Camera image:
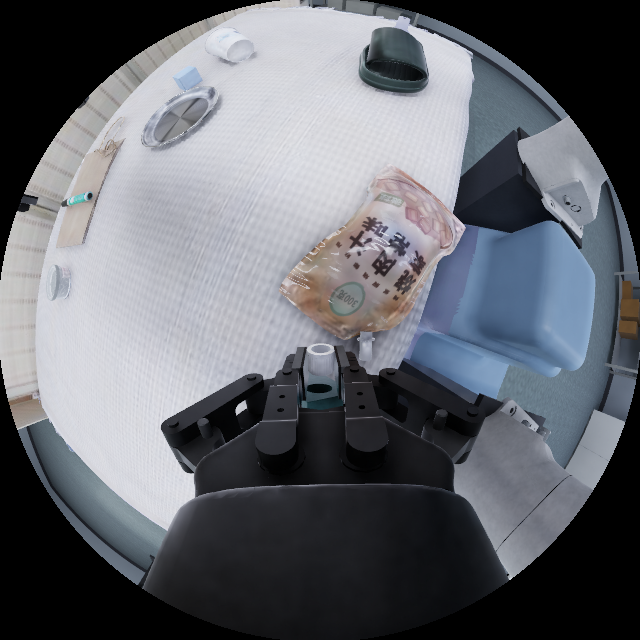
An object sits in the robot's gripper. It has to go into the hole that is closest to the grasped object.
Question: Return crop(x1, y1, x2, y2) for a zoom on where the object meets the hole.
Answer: crop(270, 320, 370, 420)
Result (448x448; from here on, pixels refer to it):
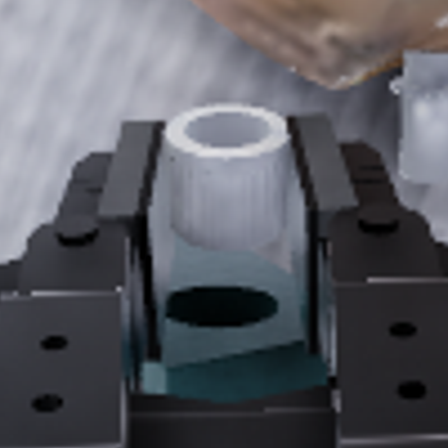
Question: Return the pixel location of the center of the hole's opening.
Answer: (218, 305)
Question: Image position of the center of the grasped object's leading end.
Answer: (229, 223)
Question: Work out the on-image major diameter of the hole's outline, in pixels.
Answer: 122 px
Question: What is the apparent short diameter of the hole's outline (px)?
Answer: 42 px
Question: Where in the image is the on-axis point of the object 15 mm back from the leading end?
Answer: (228, 138)
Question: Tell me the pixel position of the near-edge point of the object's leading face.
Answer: (229, 254)
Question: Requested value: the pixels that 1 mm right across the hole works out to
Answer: 6.1
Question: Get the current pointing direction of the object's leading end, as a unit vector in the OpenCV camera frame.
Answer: [0.01, 0.96, 0.29]
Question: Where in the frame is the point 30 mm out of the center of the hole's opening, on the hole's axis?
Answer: (218, 125)
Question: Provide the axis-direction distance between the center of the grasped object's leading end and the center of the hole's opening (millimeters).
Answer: 14 mm
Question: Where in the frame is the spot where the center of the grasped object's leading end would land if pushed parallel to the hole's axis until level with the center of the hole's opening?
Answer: (228, 306)
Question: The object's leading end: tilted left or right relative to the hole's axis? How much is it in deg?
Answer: Right, 0.9°
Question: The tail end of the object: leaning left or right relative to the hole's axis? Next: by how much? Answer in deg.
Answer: Left, 0.9°
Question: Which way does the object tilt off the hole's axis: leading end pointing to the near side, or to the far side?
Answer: Far side
